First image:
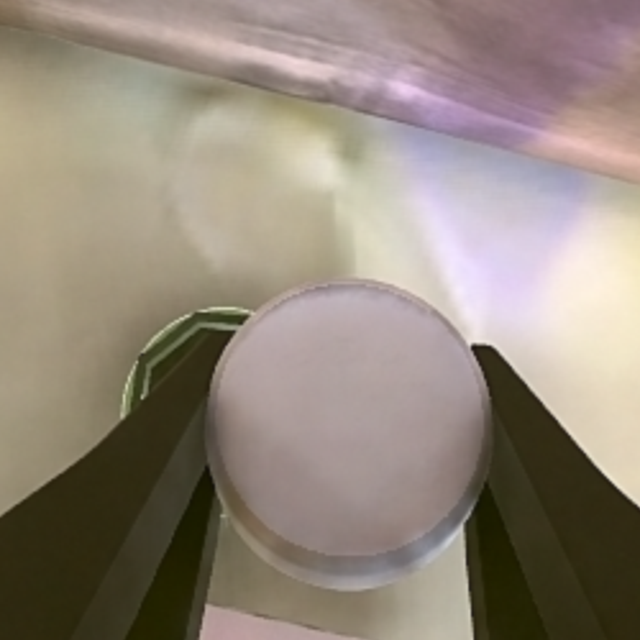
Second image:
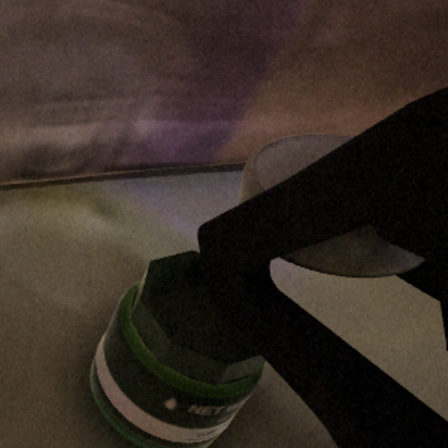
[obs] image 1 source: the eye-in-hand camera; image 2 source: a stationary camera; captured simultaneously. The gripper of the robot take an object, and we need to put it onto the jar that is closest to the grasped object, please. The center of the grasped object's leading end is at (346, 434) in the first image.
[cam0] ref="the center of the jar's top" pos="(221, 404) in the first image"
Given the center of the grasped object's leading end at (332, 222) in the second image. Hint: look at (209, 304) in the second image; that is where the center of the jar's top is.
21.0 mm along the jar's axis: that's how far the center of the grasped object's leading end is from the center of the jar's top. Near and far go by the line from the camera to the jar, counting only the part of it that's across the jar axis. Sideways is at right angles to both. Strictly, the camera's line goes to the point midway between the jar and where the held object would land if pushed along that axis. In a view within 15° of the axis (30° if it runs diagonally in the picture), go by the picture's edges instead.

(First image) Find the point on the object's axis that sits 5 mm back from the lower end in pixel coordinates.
(348, 419)

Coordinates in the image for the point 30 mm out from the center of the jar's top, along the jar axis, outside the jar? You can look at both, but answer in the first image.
(218, 388)

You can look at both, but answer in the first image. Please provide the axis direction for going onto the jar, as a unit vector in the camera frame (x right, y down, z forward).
[-0.12, 0.38, 0.92]

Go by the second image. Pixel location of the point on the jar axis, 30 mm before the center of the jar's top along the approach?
(276, 187)

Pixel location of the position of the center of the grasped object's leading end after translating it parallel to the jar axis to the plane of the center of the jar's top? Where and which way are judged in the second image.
(282, 299)

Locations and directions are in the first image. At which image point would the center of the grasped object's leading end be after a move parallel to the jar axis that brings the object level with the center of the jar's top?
(327, 437)

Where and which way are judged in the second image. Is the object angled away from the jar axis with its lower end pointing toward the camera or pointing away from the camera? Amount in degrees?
toward, 2.5°

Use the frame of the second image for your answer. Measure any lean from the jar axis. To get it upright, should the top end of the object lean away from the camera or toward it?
toward

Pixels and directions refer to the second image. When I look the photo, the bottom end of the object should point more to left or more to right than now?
left

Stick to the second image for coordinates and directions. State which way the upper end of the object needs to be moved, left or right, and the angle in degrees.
Right, 17.2 degrees

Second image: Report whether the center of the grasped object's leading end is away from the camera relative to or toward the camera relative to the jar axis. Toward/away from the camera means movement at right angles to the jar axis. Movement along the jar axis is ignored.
away

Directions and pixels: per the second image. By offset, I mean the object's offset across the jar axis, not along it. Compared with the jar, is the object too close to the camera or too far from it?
Too far

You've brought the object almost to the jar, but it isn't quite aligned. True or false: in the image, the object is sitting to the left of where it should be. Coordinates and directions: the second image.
False
